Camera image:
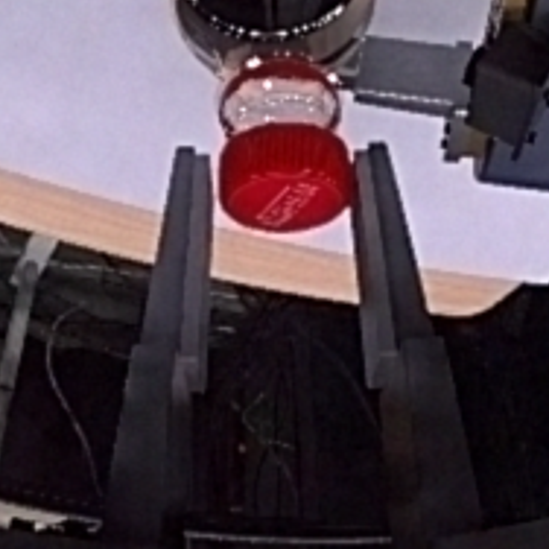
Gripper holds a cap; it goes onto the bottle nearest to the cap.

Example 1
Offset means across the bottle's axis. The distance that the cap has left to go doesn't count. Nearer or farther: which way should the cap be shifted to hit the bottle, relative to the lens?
Farther
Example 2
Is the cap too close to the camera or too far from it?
Too close
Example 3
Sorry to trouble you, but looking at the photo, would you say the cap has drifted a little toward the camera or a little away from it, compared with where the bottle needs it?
toward
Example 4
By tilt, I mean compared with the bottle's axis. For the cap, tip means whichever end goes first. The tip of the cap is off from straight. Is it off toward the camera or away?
toward
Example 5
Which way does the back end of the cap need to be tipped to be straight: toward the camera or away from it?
The back end needs to be tipped toward the camera.
